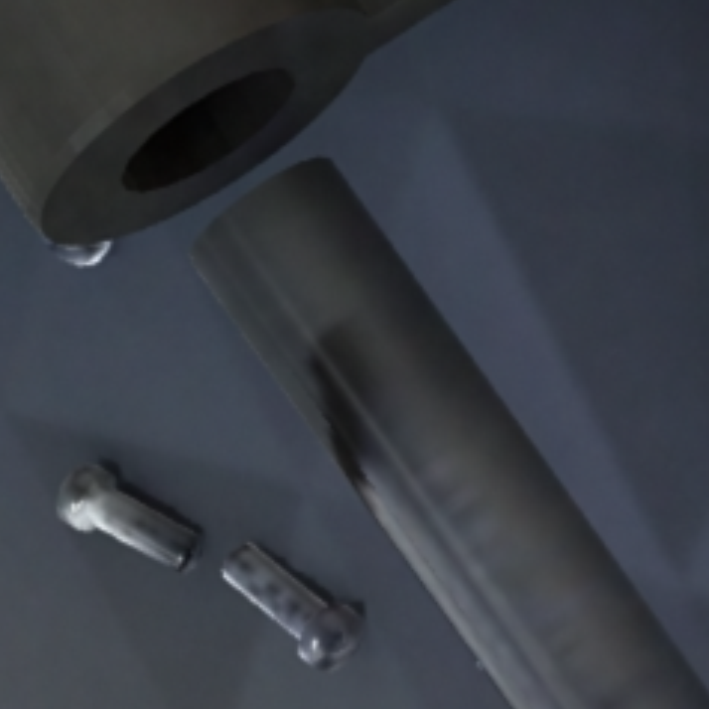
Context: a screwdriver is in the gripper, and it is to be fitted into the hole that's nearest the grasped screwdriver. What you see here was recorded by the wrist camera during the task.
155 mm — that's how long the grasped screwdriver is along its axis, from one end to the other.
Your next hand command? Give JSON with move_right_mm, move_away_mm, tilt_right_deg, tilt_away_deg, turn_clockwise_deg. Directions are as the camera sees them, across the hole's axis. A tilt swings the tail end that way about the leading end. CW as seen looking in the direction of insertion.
{"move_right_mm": 0.0, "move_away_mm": -4.7, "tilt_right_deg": -2, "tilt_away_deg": 0, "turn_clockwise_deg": 0}
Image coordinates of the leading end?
(260, 210)
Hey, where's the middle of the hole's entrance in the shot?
(209, 131)
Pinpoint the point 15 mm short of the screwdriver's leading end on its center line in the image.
(474, 508)
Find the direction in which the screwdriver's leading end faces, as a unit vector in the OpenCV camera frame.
[-0.58, -0.81, -0.05]
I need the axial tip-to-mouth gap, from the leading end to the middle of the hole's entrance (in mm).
2.4 mm
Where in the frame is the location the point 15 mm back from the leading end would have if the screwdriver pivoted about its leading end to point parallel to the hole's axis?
(463, 515)
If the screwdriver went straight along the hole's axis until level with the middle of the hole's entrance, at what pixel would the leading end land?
(227, 161)
